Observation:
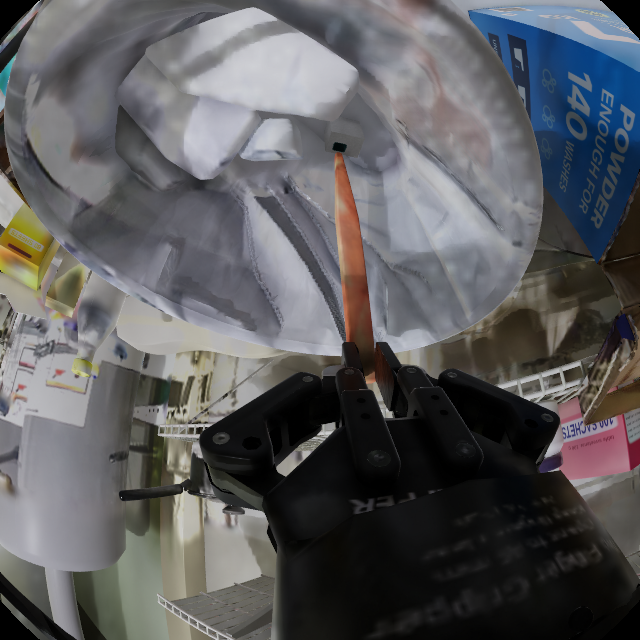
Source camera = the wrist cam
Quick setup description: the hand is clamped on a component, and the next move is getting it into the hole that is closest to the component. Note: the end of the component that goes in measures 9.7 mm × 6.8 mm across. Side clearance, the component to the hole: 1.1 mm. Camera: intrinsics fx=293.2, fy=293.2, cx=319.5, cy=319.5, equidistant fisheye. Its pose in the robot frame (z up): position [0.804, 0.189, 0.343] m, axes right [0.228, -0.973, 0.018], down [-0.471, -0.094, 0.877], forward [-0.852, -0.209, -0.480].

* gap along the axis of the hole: 15 mm
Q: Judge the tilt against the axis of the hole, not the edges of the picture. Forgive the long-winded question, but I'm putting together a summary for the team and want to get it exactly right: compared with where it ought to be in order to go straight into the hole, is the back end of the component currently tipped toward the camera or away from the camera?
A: Away
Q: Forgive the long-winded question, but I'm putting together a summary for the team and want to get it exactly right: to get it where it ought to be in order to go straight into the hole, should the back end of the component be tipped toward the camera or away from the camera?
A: Toward
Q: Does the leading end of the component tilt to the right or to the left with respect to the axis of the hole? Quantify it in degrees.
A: 0 degrees
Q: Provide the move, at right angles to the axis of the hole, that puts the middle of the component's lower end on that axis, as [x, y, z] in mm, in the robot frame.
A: [0.7, -2.3, 0.0]
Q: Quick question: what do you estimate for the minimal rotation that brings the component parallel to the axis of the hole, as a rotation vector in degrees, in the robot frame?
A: [-3, 7, 0]
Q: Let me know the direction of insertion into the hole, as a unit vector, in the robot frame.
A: [0.00, 0.00, -1.00]
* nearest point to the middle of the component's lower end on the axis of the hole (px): [340, 154]
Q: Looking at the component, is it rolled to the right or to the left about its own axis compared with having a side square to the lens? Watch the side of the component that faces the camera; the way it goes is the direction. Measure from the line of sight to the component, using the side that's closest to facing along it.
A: right
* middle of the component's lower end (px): [338, 154]
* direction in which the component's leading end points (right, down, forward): [-0.04, -0.93, 0.37]
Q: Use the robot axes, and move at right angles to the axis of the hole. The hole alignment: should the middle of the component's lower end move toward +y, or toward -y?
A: -y
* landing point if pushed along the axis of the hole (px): [337, 147]
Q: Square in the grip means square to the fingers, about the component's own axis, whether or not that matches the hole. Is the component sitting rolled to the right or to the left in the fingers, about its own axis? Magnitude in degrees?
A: Hard to tell from this view: somewhere between 9 degrees right and 38 degrees right. A closer look or another angle would help.
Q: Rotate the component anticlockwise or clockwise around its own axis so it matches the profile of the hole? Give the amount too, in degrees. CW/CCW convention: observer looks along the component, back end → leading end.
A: Hard to tell from this view: probably between 24 degrees clockwise and 5 degrees anticlockwise. I'd look again from closer, or from another side.
